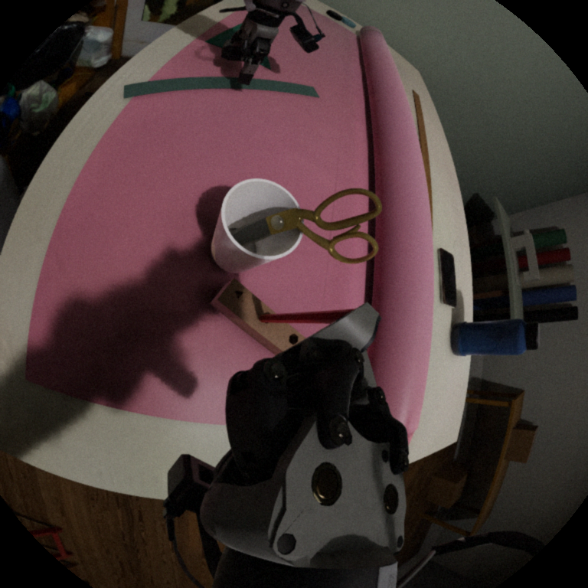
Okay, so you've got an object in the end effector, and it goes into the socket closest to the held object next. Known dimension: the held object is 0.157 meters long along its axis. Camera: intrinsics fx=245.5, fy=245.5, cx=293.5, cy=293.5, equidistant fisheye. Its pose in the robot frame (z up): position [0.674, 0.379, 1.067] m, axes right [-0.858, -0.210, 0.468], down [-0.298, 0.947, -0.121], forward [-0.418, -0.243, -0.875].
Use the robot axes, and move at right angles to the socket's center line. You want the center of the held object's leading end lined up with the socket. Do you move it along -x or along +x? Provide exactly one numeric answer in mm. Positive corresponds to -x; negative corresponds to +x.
6.2

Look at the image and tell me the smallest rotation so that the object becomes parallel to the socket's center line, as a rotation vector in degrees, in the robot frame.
[1, 1, 0]

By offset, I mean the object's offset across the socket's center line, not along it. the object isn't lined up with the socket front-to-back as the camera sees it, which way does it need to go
back, away from the camera

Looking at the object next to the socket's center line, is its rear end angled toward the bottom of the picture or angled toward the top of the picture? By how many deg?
1.5° down

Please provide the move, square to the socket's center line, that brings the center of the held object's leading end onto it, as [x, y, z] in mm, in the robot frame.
[-6.2, -2.7, 0.0]
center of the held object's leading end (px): (262, 318)
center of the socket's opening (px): (267, 317)
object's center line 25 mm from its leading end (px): (271, 318)
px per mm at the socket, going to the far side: 0.8
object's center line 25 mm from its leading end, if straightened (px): (271, 317)
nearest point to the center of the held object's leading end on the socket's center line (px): (268, 317)
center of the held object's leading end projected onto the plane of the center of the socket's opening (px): (261, 318)
